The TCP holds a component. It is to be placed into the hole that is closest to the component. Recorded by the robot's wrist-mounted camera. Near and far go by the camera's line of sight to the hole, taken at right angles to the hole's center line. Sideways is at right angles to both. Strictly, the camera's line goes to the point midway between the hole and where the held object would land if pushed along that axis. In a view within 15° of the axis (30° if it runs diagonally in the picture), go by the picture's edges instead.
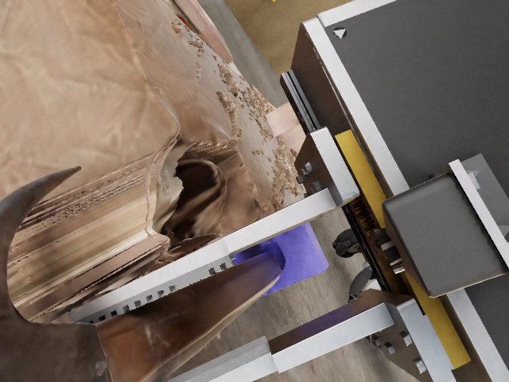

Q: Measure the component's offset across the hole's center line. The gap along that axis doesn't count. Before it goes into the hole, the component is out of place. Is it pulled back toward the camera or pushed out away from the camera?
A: Pushed out
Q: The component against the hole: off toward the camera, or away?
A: away
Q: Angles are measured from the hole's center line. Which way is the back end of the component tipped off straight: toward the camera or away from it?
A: The back end is tipped toward the camera.
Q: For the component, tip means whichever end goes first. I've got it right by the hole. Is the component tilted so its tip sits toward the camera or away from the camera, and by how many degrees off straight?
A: Tip away from the camera, 5°
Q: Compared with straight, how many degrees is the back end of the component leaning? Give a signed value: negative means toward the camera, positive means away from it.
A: -5°
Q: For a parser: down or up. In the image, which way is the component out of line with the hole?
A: down
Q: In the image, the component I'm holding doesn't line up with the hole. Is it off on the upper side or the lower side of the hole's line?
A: lower
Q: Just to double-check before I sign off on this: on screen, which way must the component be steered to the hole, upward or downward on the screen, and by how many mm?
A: Upward, 6.7 mm
